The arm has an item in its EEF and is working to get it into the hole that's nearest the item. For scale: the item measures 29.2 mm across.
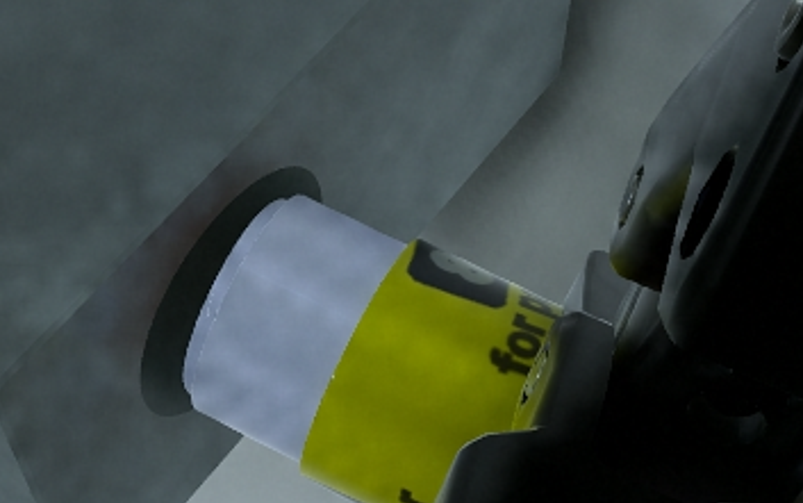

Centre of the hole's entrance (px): [235, 294]
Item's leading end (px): [234, 294]
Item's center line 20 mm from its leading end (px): [393, 373]
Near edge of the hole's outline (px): [183, 260]
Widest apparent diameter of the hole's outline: 287 px
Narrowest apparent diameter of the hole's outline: 113 px
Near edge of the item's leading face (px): [213, 278]
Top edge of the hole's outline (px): [312, 173]
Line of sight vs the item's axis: 77°
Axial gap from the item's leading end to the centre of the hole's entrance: 4.1 mm
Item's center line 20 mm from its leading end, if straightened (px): [378, 386]
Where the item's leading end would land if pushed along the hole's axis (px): [206, 276]
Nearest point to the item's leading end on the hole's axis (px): [262, 311]

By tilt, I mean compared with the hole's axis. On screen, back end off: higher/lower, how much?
Higher, 6°

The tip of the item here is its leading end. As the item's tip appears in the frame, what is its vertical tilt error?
Tip tilted down

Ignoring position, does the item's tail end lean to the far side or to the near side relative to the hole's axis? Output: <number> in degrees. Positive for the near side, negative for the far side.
-10

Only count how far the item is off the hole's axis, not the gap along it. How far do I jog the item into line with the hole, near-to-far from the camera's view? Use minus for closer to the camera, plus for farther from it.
+9.7 mm
